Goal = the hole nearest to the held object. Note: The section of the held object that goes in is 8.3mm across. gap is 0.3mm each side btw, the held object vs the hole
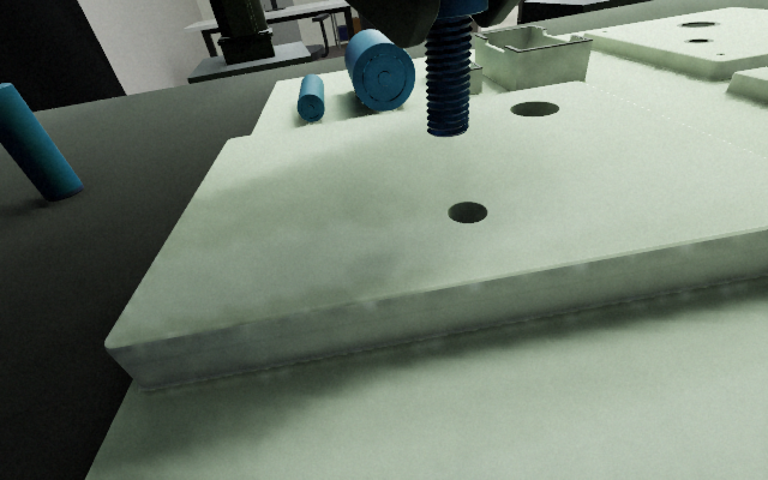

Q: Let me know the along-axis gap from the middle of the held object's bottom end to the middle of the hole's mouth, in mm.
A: 20.1
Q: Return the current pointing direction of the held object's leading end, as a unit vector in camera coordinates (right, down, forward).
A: [0.10, 0.80, 0.59]
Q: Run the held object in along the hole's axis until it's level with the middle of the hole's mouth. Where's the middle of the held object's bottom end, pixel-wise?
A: (449,213)
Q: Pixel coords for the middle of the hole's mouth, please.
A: (467,211)
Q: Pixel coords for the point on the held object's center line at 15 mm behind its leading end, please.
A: (447,47)
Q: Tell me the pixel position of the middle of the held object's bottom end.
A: (447,130)
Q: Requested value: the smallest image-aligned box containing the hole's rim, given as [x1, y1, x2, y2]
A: [447, 201, 487, 222]
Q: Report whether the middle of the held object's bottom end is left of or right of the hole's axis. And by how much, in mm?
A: 4.2 mm left
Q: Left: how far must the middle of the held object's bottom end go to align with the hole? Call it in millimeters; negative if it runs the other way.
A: -4.2
